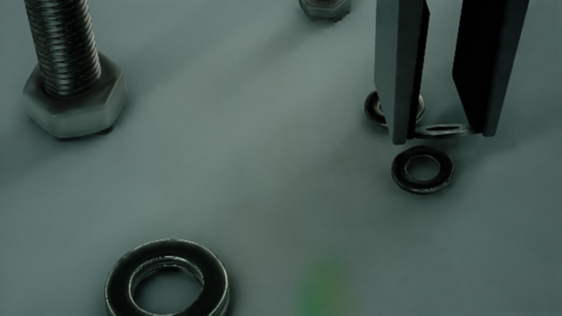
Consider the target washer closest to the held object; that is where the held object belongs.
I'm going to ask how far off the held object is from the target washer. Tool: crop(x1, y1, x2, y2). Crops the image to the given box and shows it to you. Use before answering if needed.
crop(340, 0, 540, 200)
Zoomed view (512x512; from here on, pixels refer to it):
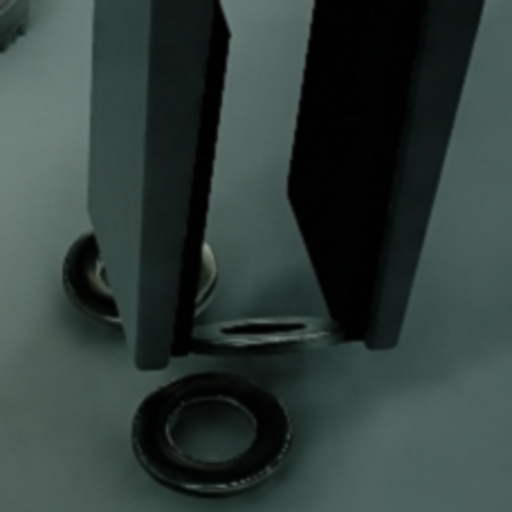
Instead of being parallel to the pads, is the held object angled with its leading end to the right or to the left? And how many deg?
Can't tell exactly from this view: probably between 9° left and 24° right. I'd look again from closer, or from another side.
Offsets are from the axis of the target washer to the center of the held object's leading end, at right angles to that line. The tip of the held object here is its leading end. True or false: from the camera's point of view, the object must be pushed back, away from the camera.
False
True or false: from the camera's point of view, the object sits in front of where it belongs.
False
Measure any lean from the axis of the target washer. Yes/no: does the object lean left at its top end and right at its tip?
yes
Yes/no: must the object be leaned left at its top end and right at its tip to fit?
no
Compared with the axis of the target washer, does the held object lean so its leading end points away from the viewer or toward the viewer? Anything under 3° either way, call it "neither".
toward
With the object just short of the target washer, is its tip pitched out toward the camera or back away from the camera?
Out toward the camera
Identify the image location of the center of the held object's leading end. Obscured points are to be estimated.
(264,344)
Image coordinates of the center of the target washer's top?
(212,428)
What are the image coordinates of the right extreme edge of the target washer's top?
(294,430)
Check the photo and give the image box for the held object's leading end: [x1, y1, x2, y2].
[182, 332, 345, 356]
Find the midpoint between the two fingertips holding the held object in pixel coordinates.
(240,274)
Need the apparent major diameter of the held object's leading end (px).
163
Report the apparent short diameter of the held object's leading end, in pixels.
22
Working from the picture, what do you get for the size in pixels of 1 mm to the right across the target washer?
8.2
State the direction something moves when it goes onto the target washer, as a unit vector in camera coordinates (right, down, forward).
[0.05, 0.68, 0.73]
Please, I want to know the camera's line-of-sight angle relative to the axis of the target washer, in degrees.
43
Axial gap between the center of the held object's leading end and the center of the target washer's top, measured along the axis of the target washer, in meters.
0.0092 m
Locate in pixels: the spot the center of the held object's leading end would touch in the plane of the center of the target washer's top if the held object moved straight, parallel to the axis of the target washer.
(262,396)
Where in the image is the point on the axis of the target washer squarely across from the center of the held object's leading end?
(213,376)
